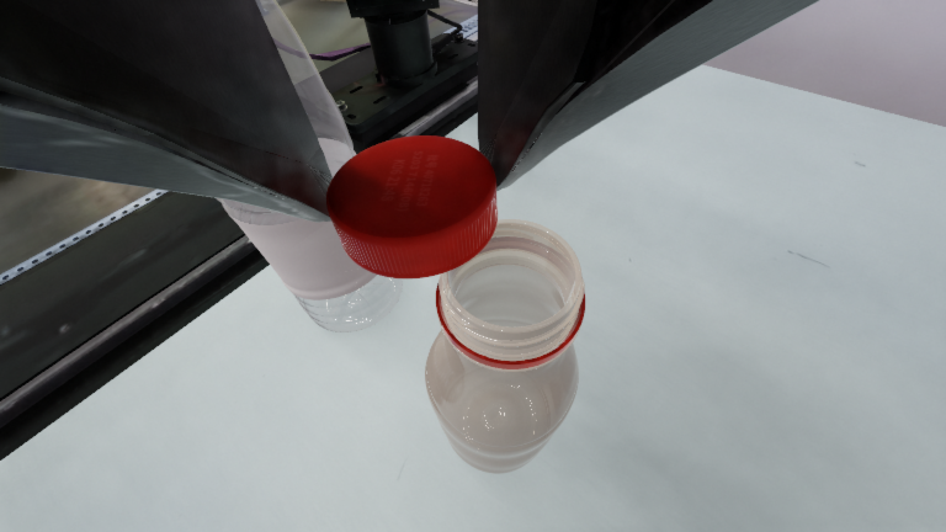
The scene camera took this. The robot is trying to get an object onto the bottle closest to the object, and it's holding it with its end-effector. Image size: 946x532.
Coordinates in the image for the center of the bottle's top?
(511, 269)

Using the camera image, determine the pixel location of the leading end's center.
(419, 217)

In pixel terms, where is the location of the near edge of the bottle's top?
(523, 333)

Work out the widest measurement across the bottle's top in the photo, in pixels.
140

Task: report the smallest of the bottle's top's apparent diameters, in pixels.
113

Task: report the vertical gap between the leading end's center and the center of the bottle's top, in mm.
6.2

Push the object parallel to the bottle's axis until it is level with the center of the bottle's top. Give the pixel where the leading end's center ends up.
(423, 233)

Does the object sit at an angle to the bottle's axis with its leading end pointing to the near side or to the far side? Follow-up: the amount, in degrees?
3.7° to the near side

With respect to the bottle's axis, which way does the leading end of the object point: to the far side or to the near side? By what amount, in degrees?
3.7° to the near side

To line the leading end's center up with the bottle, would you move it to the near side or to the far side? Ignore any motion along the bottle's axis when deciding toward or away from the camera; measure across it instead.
Near side
